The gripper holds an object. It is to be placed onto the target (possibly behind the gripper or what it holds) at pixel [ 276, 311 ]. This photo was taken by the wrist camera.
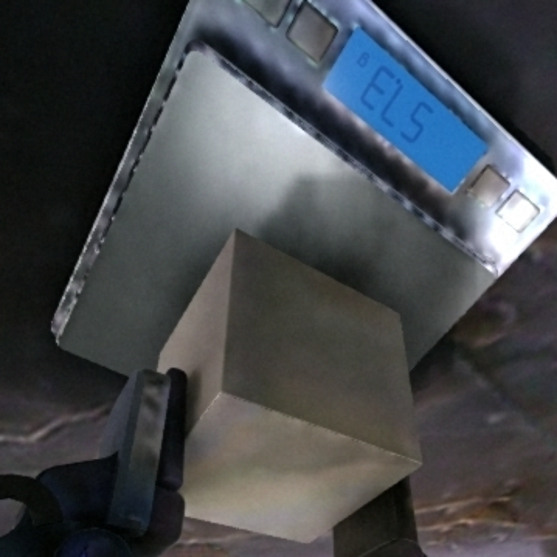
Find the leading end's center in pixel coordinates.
(277, 333)

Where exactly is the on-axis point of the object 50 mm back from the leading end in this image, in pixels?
(274, 485)

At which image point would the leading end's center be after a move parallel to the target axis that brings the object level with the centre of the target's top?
(277, 311)

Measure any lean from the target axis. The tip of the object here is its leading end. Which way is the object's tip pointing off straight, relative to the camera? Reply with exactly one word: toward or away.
toward

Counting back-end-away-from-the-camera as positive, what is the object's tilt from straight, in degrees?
11 degrees

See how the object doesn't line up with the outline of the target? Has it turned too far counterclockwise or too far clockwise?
counterclockwise

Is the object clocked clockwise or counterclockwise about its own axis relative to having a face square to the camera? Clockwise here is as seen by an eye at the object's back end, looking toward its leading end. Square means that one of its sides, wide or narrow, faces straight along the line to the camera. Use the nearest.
Clockwise

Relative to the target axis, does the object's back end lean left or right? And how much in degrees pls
Left, 1°
